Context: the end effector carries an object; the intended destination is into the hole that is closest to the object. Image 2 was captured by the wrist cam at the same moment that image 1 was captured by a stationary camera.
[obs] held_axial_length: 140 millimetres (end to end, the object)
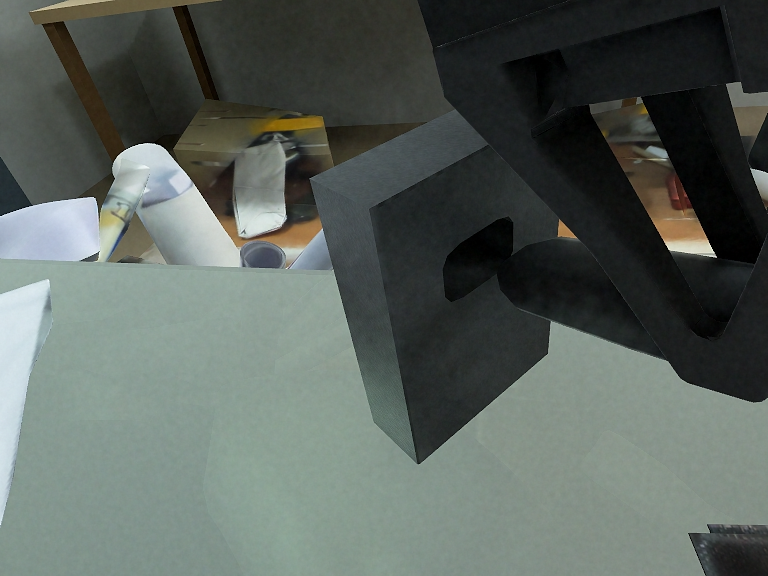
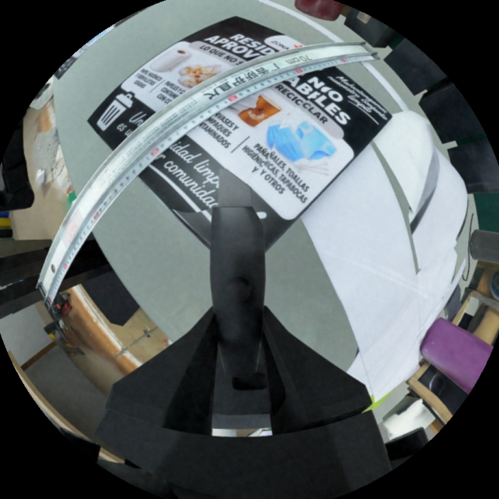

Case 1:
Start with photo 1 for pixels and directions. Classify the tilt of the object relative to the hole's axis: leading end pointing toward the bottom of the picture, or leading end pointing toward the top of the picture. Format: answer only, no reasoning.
down
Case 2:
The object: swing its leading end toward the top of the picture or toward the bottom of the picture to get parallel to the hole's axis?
up
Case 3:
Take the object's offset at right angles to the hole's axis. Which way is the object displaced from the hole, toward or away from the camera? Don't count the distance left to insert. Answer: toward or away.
away
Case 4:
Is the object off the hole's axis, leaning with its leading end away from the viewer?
yes
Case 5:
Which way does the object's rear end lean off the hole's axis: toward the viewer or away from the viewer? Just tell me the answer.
toward
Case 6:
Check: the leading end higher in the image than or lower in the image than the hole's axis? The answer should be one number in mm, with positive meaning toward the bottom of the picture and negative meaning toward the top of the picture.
-2.7
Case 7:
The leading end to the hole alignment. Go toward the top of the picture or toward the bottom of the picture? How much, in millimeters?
2.7 mm down
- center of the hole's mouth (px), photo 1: [480, 259]
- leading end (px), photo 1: [518, 267]
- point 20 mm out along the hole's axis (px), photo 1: [536, 287]
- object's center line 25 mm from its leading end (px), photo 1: [595, 285]
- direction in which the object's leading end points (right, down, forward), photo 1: [-0.58, -0.22, 0.79]
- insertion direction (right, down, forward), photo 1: [-0.63, -0.41, 0.66]
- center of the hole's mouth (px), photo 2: [250, 381]
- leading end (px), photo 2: [240, 372]
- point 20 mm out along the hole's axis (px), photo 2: [250, 364]
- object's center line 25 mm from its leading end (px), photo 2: [240, 355]
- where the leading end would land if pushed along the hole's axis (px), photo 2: [240, 378]
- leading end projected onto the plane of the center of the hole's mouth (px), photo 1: [497, 257]
